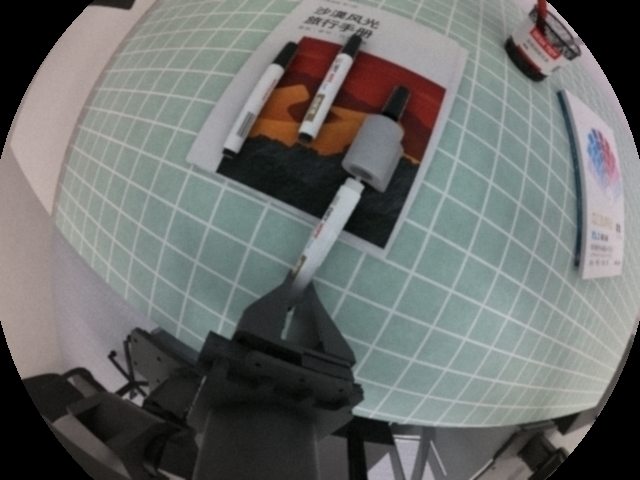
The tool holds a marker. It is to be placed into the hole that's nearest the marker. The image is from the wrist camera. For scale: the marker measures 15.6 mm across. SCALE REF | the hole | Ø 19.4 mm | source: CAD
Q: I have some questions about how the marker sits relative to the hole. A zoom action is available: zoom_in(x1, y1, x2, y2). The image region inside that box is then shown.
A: zoom_in(320, 130, 420, 230)
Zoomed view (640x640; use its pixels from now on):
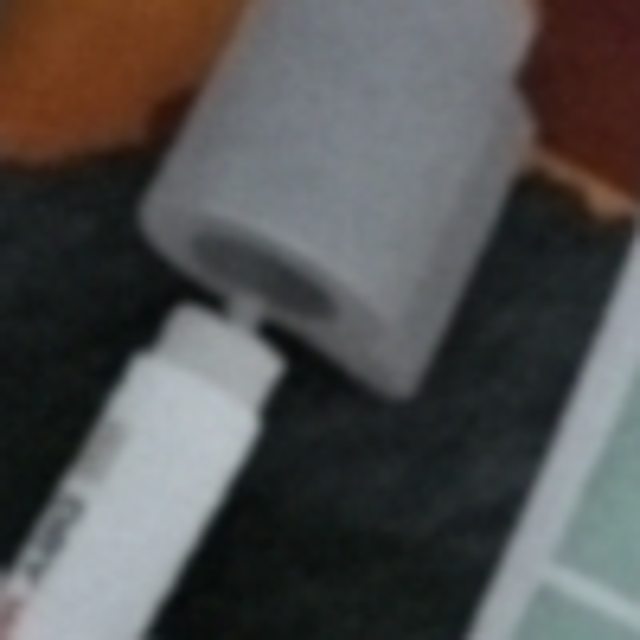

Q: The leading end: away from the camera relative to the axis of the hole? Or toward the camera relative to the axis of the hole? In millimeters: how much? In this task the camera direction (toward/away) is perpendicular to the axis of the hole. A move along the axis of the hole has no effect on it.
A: Can't tell exactly from this view: somewhere between 2.0 mm toward and 10.0 mm away. I'd look again from closer, or from another side.

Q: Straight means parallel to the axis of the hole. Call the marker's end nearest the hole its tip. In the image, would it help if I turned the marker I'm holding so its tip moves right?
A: No

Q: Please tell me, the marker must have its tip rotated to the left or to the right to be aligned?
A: To the left.

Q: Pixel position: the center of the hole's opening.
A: (263, 277)

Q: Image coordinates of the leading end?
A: (255, 293)

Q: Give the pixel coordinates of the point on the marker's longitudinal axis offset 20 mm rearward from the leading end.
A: (169, 442)

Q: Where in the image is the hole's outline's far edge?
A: (253, 297)

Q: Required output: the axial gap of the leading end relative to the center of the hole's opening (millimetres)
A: 2.0

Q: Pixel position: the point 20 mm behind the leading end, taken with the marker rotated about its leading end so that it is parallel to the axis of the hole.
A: (177, 445)

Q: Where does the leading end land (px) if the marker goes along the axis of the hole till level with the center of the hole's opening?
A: (262, 278)
